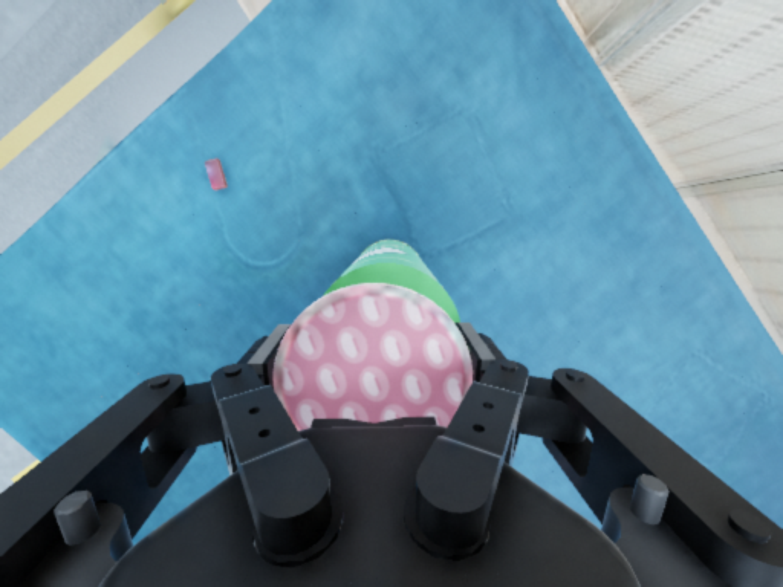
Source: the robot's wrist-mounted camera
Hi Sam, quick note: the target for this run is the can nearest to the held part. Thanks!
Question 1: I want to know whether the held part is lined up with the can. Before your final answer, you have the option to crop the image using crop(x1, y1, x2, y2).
crop(220, 160, 540, 480)
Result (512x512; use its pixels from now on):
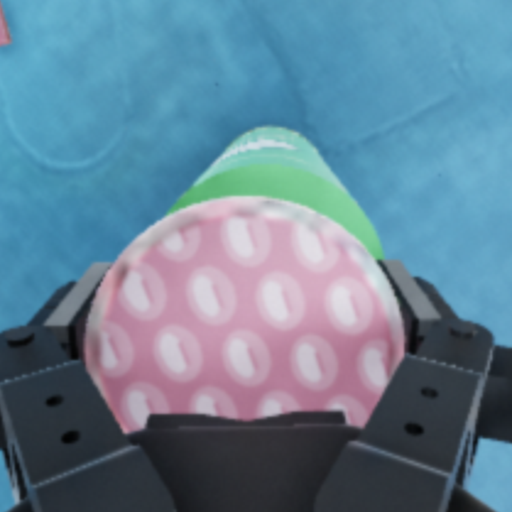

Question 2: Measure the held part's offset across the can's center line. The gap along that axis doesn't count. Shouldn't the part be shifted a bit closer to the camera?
Yes

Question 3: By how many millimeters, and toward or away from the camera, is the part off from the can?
5.3 mm away from the camera.

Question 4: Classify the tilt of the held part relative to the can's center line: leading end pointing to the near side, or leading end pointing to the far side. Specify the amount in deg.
0°

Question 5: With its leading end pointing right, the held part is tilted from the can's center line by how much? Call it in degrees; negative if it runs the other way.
-2

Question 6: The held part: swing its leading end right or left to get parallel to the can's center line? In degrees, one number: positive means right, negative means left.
2
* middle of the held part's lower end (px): (246, 350)
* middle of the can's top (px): (266, 285)
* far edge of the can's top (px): (260, 398)
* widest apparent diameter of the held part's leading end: 312 px
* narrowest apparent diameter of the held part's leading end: 293 px
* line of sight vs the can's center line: 17°
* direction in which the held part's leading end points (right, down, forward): [-0.04, -0.16, 0.99]
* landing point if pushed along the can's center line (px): (250, 302)
